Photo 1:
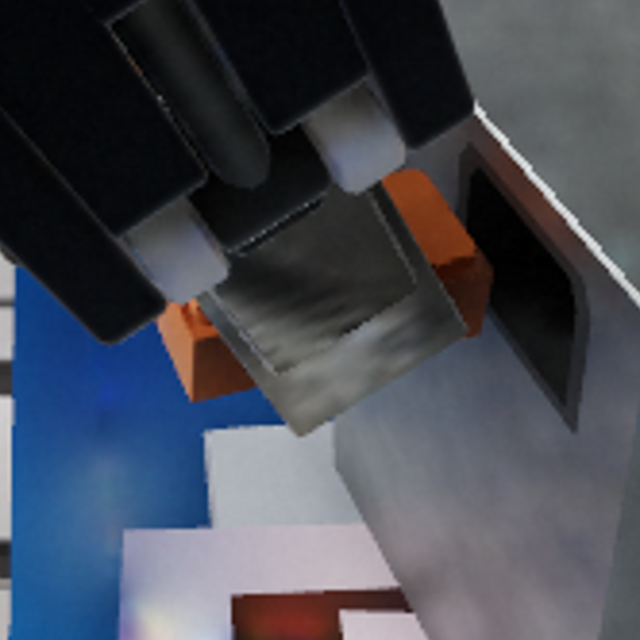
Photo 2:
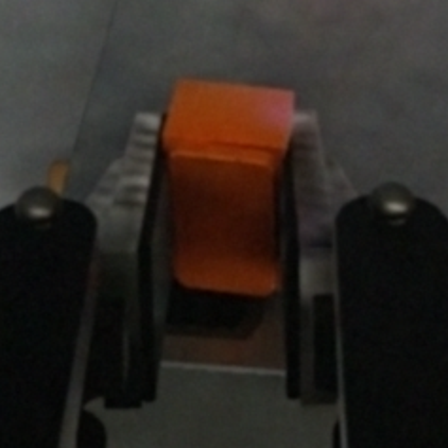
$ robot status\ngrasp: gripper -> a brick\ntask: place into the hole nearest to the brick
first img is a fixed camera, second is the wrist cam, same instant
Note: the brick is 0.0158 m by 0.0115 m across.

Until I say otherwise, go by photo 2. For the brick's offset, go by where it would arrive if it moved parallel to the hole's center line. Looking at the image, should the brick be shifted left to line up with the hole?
Yes
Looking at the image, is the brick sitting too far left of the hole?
No
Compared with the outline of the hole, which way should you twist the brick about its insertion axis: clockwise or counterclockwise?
Twist it counterclockwise.
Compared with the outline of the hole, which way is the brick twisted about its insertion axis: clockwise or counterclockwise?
It's twisted clockwise.
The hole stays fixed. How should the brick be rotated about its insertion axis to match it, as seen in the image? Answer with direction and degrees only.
counterclockwise 3 degrees
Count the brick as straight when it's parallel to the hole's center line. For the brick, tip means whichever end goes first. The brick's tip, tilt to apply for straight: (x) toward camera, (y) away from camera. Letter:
x
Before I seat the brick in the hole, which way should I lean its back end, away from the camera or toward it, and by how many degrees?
Away from the camera, by 4 degrees.
